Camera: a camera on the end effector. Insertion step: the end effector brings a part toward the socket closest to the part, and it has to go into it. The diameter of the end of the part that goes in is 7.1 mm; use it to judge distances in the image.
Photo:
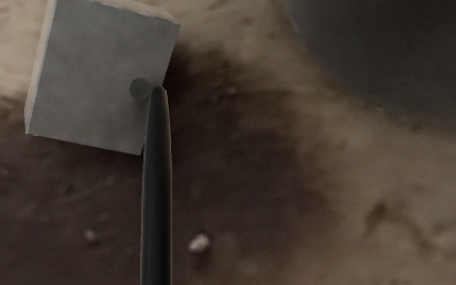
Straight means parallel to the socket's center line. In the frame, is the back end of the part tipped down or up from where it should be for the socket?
down

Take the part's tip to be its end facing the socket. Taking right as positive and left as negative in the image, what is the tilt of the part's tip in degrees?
12°

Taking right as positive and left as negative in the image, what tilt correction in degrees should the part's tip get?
-12°
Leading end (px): (158, 89)
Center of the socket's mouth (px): (140, 88)
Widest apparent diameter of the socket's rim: 23 px
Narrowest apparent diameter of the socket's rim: 21 px
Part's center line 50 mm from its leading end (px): (157, 180)
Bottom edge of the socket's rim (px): (140, 99)
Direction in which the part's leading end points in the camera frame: [0.05, -0.63, 0.78]
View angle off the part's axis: 29 degrees
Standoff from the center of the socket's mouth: 0.9 mm
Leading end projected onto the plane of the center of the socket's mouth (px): (157, 88)
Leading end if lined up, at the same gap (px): (140, 89)
